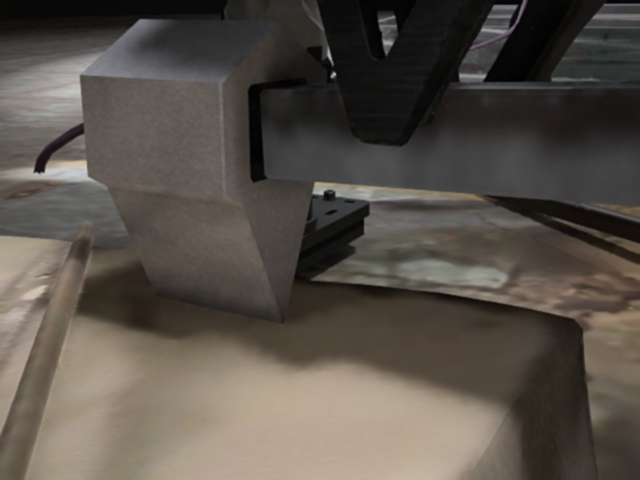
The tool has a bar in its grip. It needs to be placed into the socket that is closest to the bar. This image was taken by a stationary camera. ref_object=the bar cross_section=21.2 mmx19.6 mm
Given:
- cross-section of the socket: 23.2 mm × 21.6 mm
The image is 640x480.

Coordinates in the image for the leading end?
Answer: (292, 129)
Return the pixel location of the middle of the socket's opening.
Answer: (279, 128)
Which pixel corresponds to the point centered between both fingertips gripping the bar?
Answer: (421, 153)
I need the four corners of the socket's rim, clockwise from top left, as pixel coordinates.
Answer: (247, 85), (307, 76), (308, 166), (250, 183)
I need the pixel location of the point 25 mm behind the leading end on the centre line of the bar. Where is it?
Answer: (383, 132)
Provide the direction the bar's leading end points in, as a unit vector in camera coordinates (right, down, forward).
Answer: [-0.79, -0.10, 0.60]
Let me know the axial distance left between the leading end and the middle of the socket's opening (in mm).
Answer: 1.7
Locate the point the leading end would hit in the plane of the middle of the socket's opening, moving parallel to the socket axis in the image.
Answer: (286, 129)
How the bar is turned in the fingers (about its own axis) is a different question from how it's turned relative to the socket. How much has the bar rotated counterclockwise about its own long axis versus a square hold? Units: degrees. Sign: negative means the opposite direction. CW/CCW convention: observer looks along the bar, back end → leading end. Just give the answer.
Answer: 21
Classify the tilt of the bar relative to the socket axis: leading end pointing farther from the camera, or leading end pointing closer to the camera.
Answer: Farther
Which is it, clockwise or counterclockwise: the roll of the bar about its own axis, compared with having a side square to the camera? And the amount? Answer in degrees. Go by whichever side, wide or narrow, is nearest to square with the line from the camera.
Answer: 7° counterclockwise
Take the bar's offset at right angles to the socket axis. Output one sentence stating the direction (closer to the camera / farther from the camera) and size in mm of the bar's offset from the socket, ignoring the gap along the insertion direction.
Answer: The bar is 2.7 mm farther from the camera.
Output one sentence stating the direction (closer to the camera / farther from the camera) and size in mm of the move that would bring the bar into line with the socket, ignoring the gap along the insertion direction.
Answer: Move it 2.7 mm closer to the camera.
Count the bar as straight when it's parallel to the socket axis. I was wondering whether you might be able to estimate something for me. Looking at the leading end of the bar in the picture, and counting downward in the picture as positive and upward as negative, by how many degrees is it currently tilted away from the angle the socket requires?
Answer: +2°
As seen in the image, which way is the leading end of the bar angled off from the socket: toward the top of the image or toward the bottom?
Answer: bottom
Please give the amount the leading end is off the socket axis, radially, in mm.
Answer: 2.7
